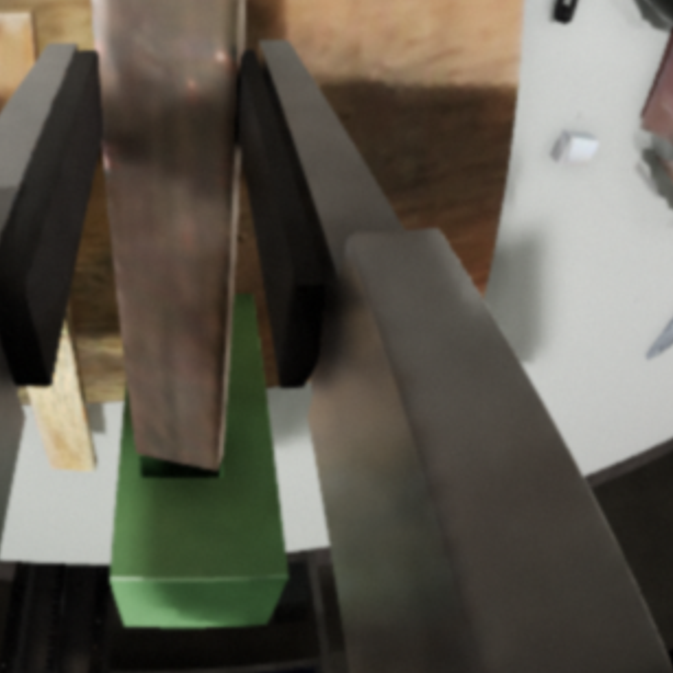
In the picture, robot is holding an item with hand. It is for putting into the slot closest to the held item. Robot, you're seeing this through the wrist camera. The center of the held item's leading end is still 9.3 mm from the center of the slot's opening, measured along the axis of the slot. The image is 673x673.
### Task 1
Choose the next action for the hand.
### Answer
Turn the item 15° counterclockwise, as seen from its tail end. Move the item 1.7 mm to the far side. Then guide it straight in.
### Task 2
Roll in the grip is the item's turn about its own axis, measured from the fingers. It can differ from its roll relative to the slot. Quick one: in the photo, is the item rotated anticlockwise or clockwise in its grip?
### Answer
It's rotated clockwise in its grip.
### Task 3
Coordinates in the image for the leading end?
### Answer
(179,453)
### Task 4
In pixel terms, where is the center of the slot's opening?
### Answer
(180,466)
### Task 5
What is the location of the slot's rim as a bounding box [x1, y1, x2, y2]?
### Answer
[138, 455, 223, 477]
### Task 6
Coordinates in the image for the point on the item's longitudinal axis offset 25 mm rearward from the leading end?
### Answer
(177,391)
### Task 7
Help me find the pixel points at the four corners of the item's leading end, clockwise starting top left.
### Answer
(142,435), (223,452), (218,471), (135,453)
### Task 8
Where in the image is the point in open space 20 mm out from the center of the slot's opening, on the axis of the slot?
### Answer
(180,422)
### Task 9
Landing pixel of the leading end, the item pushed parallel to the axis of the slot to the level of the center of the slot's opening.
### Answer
(179,472)
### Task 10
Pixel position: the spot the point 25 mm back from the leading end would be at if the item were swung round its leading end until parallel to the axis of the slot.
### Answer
(179,390)
